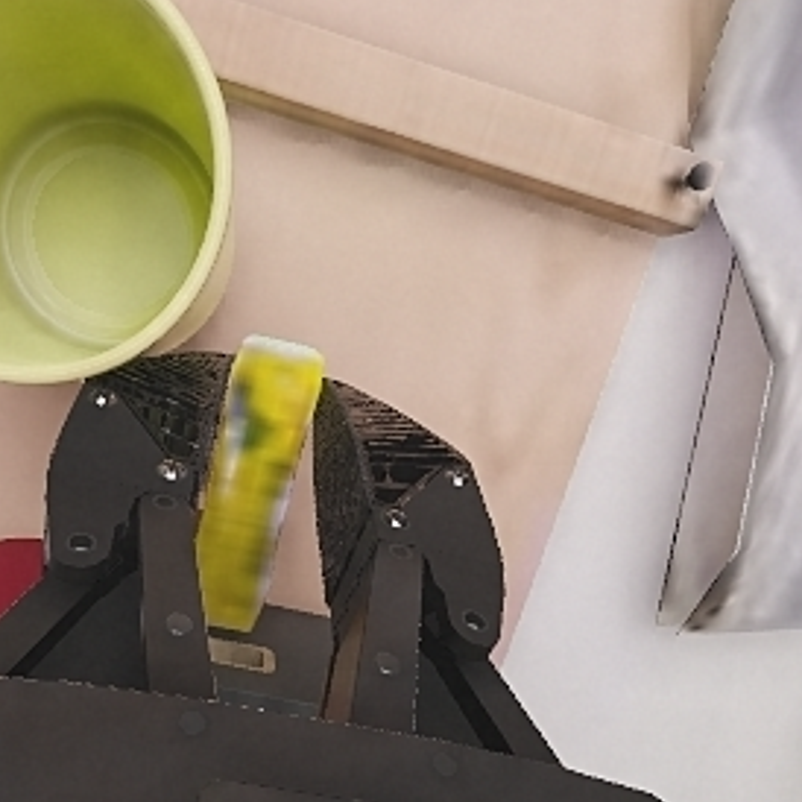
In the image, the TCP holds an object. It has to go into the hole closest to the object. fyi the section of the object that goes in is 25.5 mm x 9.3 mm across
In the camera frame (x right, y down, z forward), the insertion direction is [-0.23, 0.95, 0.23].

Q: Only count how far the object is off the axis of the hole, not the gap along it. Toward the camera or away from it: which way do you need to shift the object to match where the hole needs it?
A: Toward

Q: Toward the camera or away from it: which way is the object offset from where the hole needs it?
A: Away

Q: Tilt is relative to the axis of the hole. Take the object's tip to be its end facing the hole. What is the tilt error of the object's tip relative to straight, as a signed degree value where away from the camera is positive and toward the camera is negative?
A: +15°

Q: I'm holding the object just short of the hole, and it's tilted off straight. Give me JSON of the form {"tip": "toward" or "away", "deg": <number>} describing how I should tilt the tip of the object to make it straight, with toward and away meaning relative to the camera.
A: {"tip": "toward", "deg": 15}

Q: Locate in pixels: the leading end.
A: (218, 620)

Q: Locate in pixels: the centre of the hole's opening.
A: (217, 650)

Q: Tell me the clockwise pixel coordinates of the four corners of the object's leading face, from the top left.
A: (186, 605), (252, 617), (251, 635), (182, 622)

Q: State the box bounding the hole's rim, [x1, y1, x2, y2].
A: [167, 631, 264, 669]

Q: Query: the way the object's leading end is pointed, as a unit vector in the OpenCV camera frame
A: [-0.22, 0.85, 0.47]

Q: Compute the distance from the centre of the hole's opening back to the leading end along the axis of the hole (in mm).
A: 3.4 mm

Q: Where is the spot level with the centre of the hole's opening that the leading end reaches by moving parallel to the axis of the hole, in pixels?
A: (216, 629)
